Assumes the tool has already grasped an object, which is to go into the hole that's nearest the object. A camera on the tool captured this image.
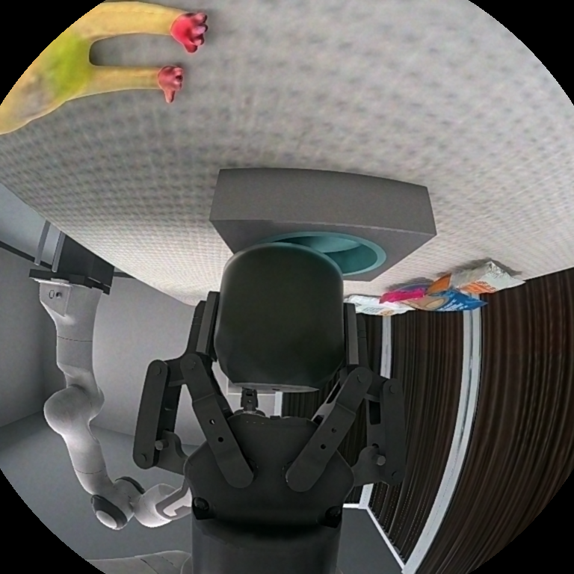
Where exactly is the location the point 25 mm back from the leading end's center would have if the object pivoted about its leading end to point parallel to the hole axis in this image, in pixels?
[280, 321]

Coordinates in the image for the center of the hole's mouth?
[316, 260]

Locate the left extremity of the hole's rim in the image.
[255, 258]

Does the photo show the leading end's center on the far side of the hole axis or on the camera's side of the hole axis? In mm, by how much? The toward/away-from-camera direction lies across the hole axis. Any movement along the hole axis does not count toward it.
Far side, 2 mm

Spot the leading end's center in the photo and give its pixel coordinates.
[282, 282]

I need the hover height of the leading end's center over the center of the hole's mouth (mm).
15 mm

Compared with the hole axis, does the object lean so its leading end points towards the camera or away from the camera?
Away

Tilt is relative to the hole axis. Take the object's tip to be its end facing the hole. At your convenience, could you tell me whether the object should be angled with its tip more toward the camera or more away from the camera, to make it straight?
Toward

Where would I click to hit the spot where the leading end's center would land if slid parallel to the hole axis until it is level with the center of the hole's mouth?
[283, 260]

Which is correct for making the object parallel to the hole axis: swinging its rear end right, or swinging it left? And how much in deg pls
Left, 1°

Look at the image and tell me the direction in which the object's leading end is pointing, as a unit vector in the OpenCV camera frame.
[0.04, -0.86, 0.50]

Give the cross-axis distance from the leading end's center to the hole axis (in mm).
21 mm
